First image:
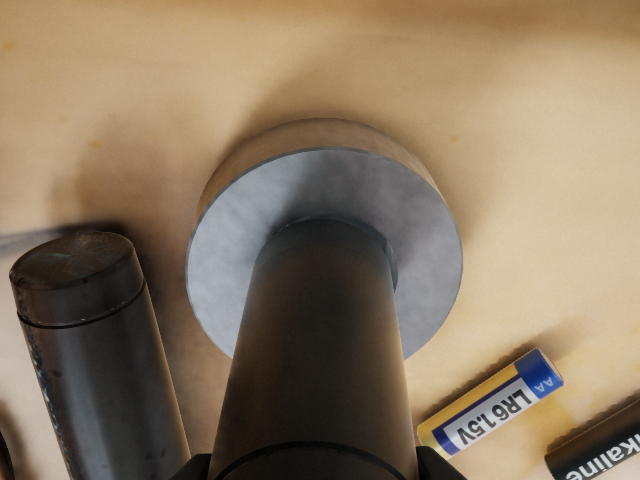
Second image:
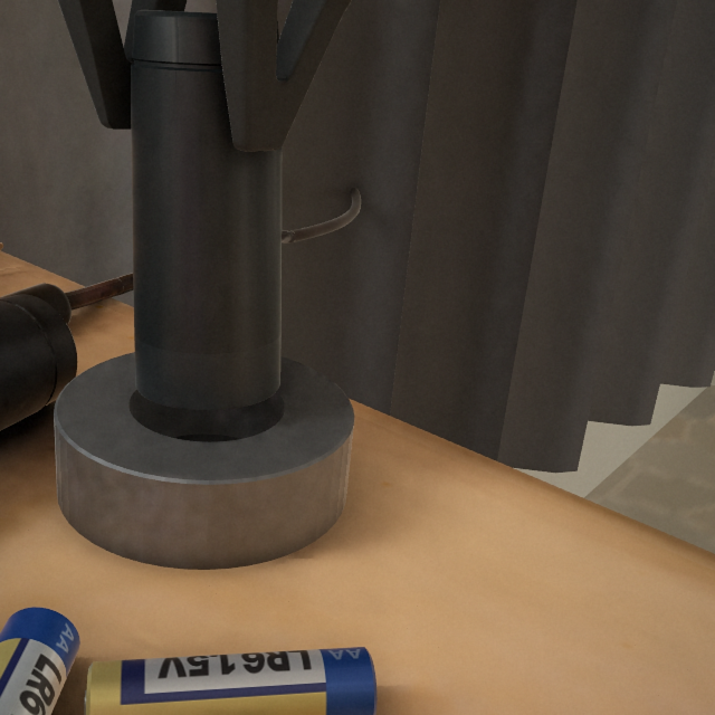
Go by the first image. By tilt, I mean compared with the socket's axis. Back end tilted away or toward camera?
toward
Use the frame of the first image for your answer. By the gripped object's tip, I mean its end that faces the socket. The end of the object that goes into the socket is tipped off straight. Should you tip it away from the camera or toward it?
toward
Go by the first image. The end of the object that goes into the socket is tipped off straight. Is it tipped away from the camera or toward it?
away
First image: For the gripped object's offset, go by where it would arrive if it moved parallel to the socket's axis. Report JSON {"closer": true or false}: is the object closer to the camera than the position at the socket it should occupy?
{"closer": true}
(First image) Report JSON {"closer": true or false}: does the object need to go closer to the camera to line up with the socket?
{"closer": false}
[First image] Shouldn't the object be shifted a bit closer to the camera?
No
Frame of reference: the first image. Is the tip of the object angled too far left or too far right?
Too far right
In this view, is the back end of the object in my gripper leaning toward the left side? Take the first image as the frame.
Yes
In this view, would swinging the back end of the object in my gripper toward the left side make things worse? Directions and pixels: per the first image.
Yes
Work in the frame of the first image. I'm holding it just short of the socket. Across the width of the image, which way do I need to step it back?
To the right.
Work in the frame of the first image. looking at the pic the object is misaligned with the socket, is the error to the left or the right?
to the left
